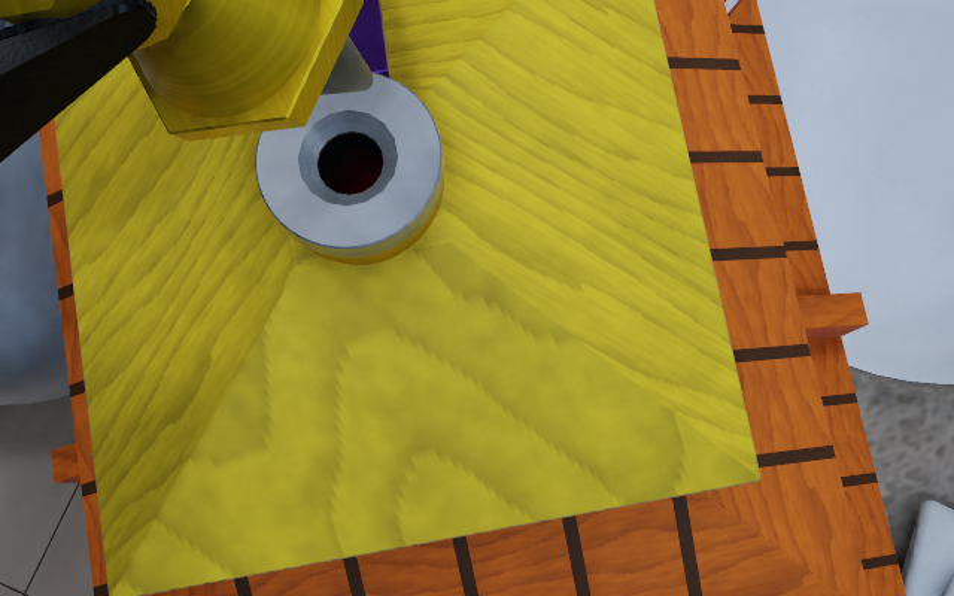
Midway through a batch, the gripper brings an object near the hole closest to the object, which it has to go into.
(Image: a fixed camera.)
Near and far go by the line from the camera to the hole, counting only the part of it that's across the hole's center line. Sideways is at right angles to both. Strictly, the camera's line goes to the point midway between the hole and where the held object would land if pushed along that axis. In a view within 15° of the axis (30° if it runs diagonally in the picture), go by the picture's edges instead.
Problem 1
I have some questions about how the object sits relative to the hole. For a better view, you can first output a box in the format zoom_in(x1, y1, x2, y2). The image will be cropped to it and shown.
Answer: zoom_in(130, 0, 470, 340)
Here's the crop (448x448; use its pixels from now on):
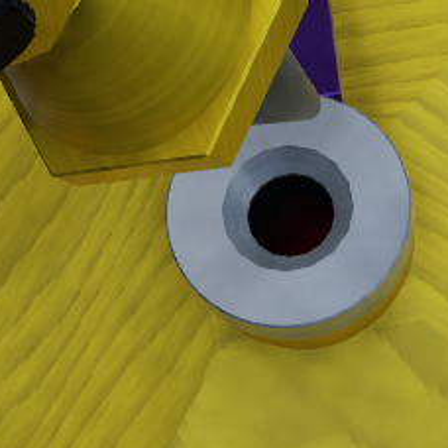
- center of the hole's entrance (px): (287, 207)
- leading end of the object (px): (307, 105)
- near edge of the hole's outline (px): (310, 261)
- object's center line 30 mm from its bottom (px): (169, 35)
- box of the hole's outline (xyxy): [227, 150, 348, 266]
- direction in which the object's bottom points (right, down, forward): [0.39, 0.10, 0.92]

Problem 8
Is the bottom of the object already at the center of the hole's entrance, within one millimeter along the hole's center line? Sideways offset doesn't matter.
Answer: no
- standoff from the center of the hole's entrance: 15.5 mm
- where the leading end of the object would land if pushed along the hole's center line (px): (325, 152)

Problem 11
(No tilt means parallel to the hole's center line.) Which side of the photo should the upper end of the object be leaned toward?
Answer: The right.

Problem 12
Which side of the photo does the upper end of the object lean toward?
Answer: The left.

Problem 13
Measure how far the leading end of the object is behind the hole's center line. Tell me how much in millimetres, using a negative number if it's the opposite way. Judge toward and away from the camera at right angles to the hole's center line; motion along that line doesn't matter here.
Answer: +4.7

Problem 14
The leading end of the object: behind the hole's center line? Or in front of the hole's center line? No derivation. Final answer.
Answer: behind
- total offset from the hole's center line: 8.2 mm
